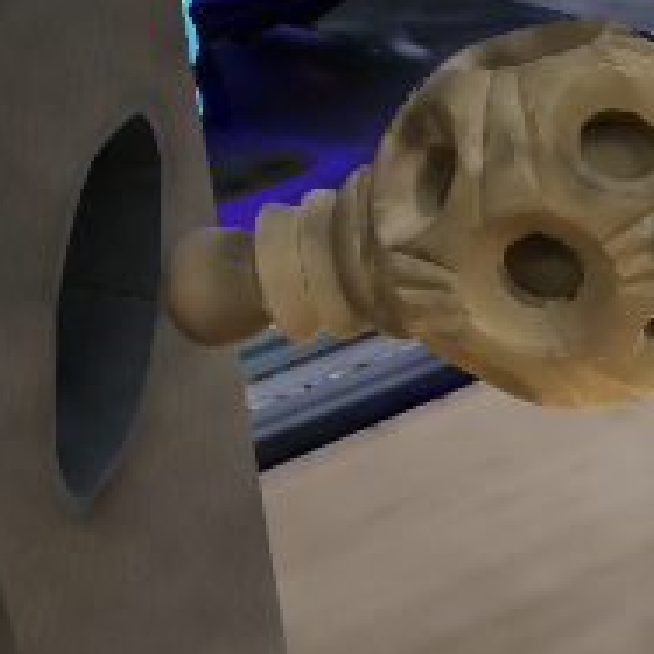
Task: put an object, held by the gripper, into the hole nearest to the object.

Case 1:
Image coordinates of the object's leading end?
x=167, y=298

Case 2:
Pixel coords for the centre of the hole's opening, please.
x=110, y=304

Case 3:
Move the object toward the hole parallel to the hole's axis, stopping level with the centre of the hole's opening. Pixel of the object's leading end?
x=122, y=292

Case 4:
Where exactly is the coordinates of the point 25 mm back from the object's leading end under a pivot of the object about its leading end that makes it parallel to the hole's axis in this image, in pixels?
x=589, y=354

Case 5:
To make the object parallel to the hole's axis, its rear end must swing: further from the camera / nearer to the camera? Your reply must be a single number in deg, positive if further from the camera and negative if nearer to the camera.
10

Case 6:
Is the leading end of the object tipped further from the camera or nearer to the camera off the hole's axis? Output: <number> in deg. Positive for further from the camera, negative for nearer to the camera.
10

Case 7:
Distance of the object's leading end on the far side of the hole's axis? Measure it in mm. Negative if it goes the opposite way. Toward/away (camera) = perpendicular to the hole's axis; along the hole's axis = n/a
2.4

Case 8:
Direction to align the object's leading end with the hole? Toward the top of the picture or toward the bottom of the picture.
Down

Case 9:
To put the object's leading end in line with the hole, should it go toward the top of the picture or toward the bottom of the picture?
Down

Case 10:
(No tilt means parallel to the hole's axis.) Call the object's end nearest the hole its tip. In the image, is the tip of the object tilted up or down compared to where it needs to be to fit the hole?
down

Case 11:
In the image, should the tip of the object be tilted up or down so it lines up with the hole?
up
